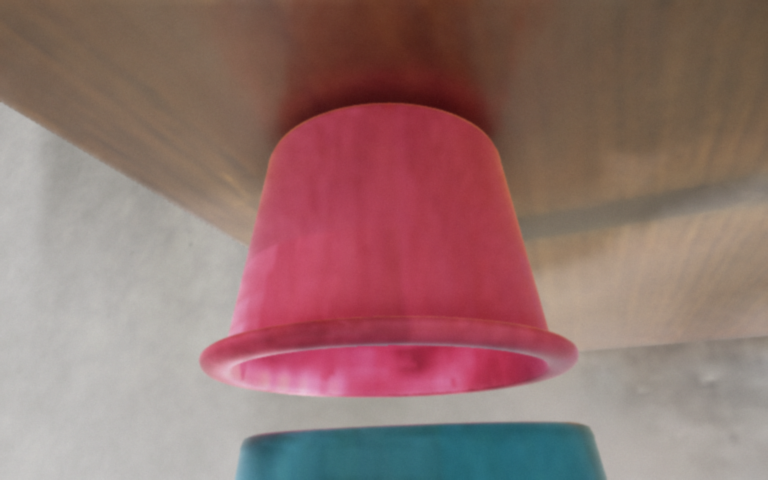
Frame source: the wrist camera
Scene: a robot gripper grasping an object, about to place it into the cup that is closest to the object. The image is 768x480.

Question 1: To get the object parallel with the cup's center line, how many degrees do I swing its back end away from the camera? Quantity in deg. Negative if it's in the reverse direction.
-1
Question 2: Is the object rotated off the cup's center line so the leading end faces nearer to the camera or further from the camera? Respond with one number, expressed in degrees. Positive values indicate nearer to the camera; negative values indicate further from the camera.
1
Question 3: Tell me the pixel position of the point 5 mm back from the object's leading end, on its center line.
(415, 463)
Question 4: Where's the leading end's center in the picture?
(414, 431)
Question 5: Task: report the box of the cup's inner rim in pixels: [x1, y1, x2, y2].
[228, 346, 544, 395]
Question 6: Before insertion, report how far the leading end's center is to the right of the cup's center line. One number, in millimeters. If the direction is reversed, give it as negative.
4.3
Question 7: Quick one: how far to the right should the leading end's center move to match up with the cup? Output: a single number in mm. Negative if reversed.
-4.3
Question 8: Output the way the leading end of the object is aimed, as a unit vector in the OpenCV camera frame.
[-0.03, -0.92, 0.38]
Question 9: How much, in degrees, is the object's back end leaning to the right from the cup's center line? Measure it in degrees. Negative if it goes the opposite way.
1
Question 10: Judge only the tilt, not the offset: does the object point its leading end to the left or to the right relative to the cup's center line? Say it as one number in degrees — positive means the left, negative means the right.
1
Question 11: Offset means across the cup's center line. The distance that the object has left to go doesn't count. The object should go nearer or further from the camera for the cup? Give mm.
Further, 9.7 mm.
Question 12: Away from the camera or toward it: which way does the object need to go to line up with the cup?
away
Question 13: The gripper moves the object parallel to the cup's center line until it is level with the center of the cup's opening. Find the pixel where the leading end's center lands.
(411, 369)
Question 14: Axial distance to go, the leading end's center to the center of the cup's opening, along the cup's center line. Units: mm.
10.3 mm
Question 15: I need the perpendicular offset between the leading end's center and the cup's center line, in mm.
10.6
